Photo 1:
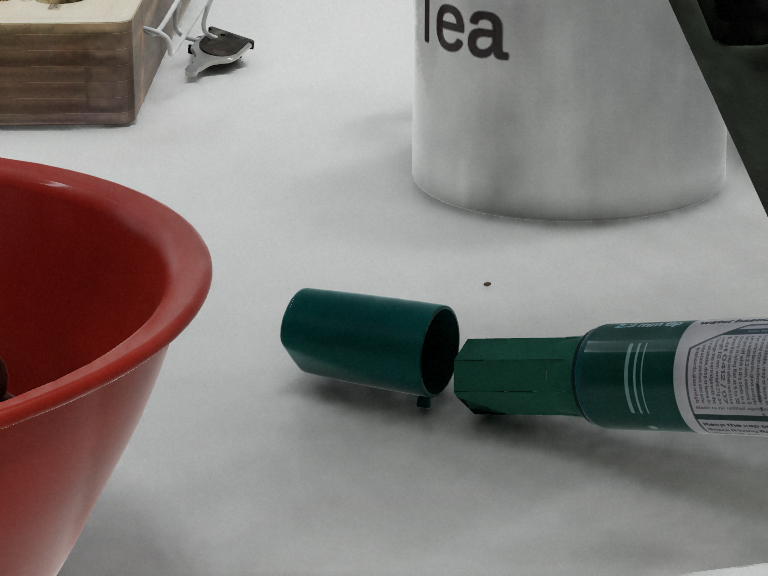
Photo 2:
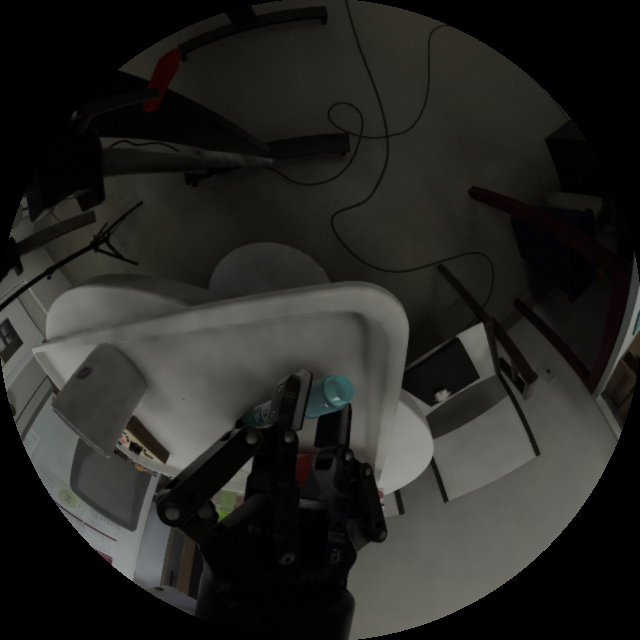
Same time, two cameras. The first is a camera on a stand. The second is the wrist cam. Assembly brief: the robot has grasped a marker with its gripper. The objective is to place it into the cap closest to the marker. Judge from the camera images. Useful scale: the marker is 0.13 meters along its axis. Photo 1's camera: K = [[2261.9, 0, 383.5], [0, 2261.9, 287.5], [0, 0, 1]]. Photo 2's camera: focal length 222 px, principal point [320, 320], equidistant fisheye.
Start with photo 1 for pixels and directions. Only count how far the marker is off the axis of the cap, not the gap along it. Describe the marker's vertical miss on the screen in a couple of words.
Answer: Too far down
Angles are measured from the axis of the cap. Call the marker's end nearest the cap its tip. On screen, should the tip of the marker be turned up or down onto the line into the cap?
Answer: up
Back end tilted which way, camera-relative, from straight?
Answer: Toward the camera.
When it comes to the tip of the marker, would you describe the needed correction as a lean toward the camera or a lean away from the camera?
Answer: Toward
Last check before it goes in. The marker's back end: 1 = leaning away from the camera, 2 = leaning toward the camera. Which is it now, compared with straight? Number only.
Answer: 2
